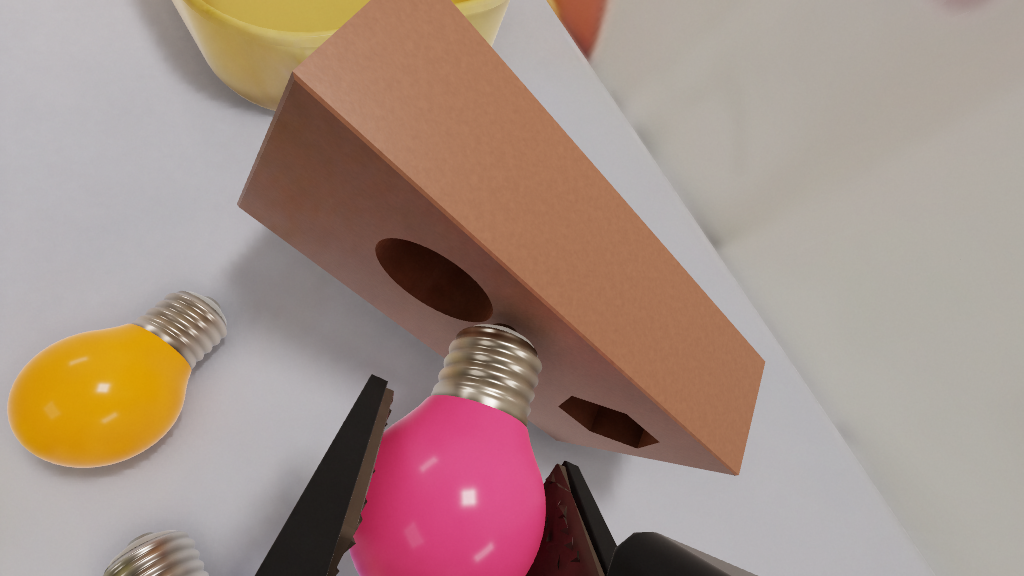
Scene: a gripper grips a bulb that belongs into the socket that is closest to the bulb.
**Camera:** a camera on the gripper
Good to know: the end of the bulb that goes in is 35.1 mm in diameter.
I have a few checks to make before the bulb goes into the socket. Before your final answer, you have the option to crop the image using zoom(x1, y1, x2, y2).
zoom(230, 96, 710, 576)
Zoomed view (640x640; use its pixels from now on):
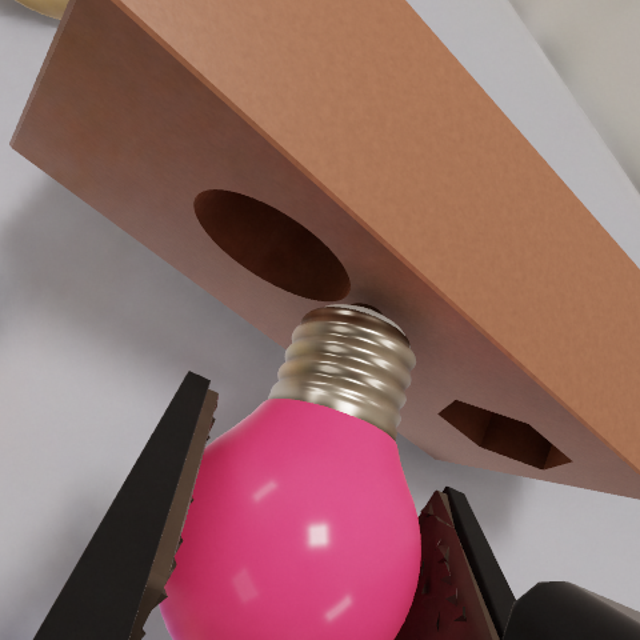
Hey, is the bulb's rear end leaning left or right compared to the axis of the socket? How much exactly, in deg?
Right, 9°
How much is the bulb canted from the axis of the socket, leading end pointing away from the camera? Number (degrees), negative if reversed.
4
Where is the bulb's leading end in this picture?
(367, 309)
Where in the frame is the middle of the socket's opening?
(271, 250)
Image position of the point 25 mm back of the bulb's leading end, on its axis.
(329, 427)
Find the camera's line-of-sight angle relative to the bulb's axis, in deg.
65°
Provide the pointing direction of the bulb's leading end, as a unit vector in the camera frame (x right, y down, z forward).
[0.27, -0.83, 0.49]
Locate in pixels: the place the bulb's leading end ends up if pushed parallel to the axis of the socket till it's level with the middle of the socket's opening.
(371, 301)
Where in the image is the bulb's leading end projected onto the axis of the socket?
(266, 257)
